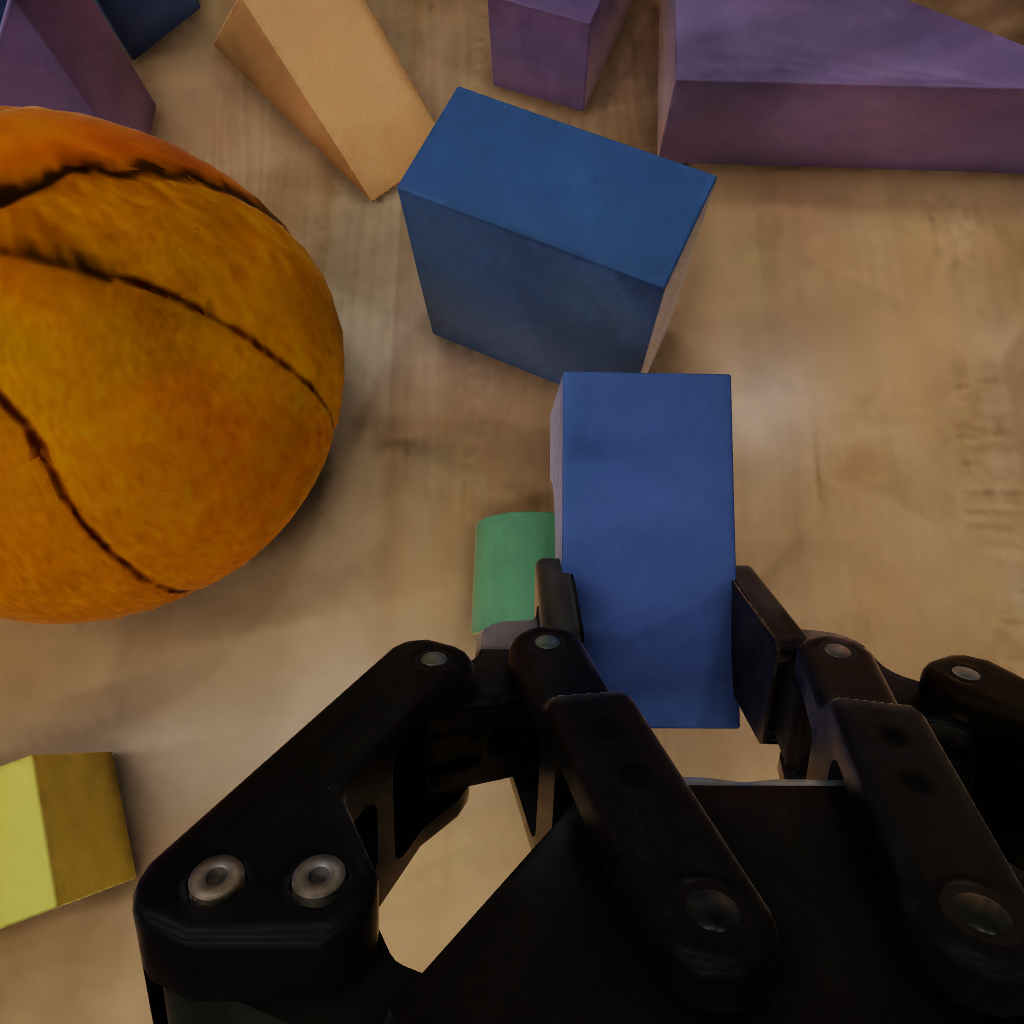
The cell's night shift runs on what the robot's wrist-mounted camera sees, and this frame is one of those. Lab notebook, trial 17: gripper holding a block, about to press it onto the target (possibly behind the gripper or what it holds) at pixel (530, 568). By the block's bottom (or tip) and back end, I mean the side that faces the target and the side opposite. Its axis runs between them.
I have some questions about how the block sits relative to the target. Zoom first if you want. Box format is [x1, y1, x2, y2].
[410, 180, 870, 640]
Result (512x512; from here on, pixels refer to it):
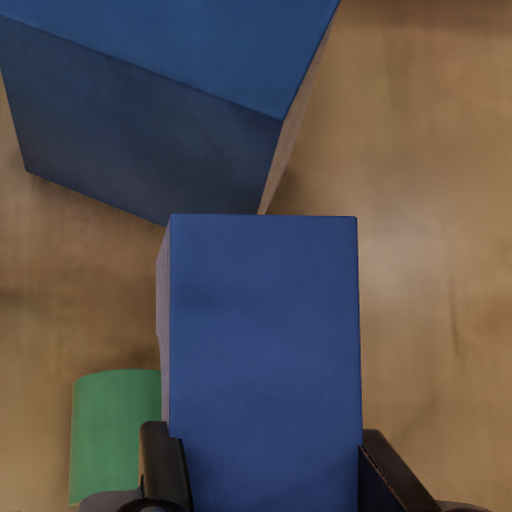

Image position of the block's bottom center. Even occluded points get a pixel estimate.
[233, 417]

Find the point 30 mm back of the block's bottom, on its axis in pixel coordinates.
[259, 410]

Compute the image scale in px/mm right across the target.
3.8

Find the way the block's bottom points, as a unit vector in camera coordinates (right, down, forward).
[-0.03, 0.11, 0.99]

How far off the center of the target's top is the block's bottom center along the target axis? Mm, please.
Unclear when looking along the axis: probably 19 to 42 mm. A look from the side would settle it.

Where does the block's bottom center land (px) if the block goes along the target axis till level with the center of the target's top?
[222, 439]

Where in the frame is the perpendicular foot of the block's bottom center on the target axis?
[132, 409]

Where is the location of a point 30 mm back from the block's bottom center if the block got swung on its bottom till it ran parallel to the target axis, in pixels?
[249, 382]

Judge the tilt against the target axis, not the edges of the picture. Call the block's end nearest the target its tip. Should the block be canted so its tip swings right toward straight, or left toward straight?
Right

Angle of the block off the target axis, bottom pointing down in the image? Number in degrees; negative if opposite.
-11

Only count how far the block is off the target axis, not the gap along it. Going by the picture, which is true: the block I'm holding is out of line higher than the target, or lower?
lower

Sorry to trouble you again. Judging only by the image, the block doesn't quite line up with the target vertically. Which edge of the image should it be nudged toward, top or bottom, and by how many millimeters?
Top, 2 mm
